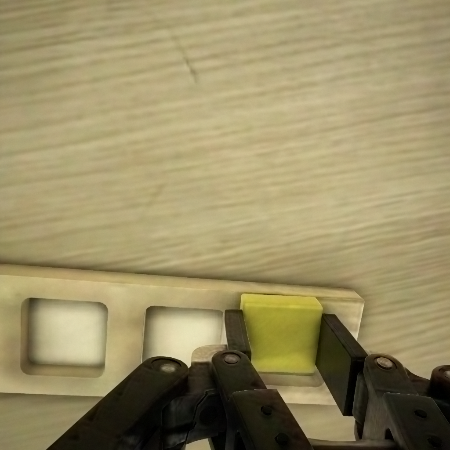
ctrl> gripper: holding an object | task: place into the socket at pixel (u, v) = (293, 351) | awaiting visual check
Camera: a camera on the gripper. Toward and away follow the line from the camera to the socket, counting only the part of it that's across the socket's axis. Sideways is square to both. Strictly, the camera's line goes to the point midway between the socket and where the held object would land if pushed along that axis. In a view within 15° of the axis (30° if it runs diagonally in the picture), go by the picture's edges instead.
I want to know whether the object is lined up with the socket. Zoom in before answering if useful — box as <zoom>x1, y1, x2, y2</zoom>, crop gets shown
<zoom>110, 170, 390, 450</zoom>
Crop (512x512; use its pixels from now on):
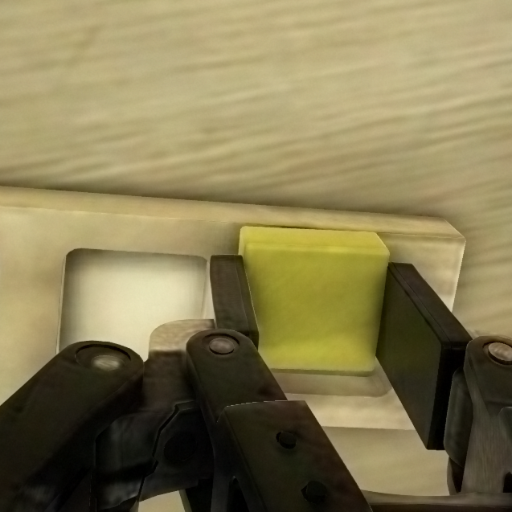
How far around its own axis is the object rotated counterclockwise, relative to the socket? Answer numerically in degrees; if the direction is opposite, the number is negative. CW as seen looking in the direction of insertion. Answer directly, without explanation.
2.1
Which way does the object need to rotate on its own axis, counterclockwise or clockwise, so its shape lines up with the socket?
clockwise
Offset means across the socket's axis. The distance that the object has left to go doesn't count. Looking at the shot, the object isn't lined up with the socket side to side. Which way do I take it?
Right
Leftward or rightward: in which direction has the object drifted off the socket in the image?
Leftward
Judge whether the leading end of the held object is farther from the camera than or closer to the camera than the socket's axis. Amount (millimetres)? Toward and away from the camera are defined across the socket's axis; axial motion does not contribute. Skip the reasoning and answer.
closer, 20.0 mm
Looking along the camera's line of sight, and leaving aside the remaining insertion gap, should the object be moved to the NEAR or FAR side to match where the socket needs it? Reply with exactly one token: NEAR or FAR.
FAR
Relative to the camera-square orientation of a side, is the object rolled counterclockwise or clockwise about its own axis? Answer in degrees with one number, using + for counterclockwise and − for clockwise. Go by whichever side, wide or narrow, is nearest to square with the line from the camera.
-26.1
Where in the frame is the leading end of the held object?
[302, 287]
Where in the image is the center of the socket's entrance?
[335, 331]
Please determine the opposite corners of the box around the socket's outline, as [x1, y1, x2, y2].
[256, 259, 414, 398]
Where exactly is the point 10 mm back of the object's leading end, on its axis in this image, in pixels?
[311, 308]
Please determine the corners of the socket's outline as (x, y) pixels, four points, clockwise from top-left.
[275, 259], [414, 268], [391, 398], [256, 392]
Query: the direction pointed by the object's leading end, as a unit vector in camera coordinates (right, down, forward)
[-0.06, -0.21, 0.97]
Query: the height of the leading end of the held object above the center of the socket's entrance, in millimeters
9.1 mm
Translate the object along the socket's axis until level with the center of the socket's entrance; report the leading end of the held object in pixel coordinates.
[294, 270]
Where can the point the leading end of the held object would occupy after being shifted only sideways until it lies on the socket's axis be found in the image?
[345, 351]
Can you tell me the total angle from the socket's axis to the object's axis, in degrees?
1.9°
